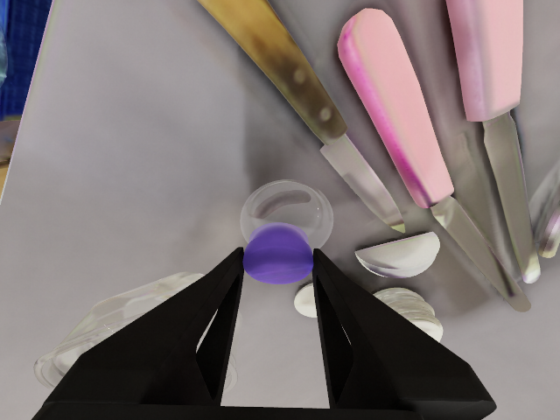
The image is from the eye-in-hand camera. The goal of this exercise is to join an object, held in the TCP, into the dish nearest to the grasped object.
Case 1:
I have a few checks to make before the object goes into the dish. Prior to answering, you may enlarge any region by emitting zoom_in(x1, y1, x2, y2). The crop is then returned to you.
zoom_in(210, 120, 390, 300)
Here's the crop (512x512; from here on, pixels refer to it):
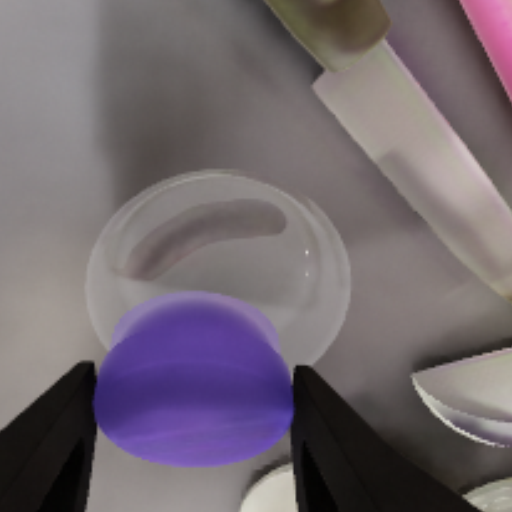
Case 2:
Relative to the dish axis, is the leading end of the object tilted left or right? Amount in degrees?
2.3° right
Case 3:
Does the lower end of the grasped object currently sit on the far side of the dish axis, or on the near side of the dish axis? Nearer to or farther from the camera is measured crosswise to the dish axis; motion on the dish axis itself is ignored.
Far side
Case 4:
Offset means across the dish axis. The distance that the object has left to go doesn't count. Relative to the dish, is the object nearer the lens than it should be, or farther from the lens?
Farther
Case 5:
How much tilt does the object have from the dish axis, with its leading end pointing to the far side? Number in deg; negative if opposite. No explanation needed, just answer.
-16.7
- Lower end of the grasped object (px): (195, 348)
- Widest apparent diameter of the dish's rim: 249 px
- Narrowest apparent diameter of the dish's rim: 215 px
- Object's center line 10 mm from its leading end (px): (194, 386)
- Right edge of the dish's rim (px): (343, 290)
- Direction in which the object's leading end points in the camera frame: [0.02, -0.68, 0.73]
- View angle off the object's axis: 52.0°
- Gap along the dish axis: 6.5 mm
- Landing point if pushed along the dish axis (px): (195, 332)
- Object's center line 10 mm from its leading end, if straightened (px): (195, 376)
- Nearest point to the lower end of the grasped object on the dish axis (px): (219, 310)
